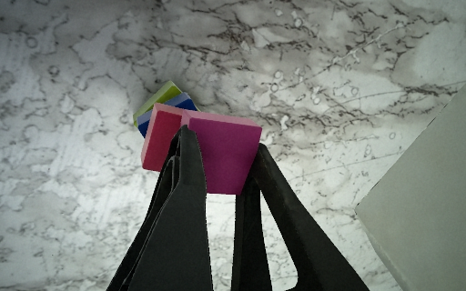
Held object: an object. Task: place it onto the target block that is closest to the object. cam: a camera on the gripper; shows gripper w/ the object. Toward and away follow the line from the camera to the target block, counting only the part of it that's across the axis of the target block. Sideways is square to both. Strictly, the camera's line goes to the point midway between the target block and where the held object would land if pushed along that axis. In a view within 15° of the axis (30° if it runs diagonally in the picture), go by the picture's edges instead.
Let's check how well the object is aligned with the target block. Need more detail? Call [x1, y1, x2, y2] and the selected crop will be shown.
[80, 50, 310, 280]
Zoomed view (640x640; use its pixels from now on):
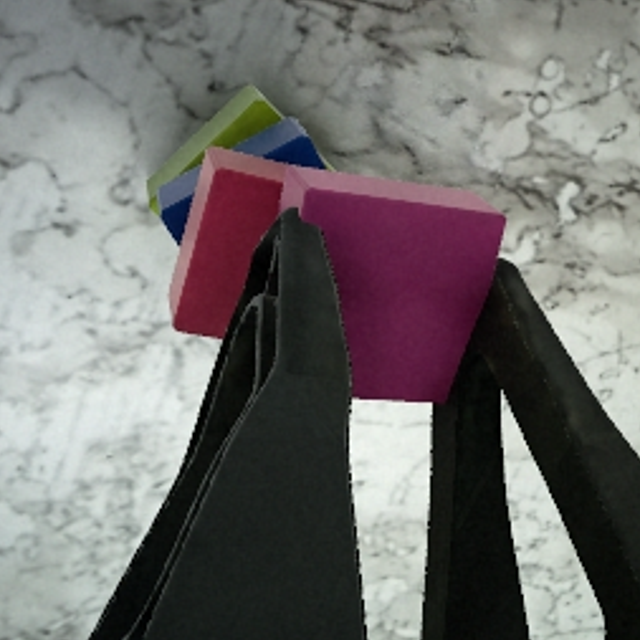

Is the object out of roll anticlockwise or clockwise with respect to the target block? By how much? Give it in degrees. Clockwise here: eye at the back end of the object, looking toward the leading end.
Anticlockwise, 6°

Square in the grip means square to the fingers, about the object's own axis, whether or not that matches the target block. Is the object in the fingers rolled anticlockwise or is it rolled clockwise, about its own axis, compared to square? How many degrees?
Anticlockwise, 7°

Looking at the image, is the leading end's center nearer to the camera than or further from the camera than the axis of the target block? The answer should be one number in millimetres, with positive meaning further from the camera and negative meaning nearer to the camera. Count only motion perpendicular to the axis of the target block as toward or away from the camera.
-0.7

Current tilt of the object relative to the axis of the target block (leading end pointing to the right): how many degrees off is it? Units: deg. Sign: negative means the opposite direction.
-2

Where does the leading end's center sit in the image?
(363, 271)

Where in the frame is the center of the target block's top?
(283, 270)

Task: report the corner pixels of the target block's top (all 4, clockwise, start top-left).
(215, 166), (393, 209), (342, 362), (170, 333)

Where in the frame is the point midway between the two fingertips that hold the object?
(389, 257)

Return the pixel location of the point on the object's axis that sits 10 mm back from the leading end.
(381, 294)

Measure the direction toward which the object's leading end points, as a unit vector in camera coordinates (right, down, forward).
[-0.32, -0.32, 0.89]

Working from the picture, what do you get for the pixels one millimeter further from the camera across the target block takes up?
5.4

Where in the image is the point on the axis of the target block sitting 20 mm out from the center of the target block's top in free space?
(305, 319)

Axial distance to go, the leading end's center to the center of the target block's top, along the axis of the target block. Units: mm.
16.6 mm

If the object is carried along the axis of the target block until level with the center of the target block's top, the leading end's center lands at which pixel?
(340, 235)

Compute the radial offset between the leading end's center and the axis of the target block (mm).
11.3 mm
